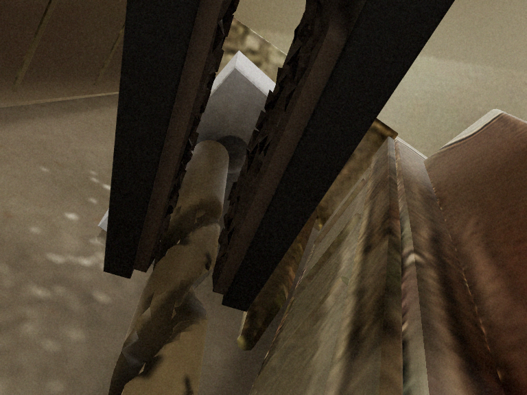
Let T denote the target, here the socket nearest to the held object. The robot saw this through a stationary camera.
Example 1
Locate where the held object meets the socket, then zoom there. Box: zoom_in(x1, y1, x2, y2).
zoom_in(150, 110, 270, 230)
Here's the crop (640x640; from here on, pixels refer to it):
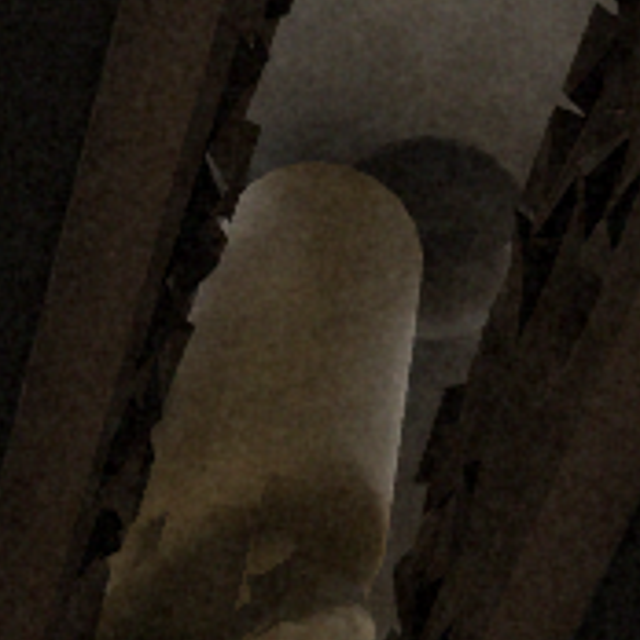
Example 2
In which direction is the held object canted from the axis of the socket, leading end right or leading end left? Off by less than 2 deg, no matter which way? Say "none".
none
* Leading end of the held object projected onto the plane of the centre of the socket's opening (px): [325, 239]
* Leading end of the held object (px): [320, 255]
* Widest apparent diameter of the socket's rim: 214 px
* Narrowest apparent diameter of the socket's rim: 200 px
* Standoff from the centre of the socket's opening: 2.5 mm
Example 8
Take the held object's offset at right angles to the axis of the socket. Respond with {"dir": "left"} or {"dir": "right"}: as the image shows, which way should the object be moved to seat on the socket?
{"dir": "right"}
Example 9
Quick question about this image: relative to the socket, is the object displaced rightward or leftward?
It's displaced leftward.
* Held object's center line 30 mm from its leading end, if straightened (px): [258, 501]
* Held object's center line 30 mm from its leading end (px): [263, 489]
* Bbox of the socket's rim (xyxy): [322, 137, 535, 338]
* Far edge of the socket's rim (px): [408, 337]
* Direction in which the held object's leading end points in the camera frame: [-0.02, -0.39, 0.92]
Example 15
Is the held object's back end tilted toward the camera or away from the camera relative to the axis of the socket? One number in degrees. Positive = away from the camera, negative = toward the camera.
-1.1
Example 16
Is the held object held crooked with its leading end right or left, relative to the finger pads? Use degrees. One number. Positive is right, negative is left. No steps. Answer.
-0.4
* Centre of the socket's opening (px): [429, 239]
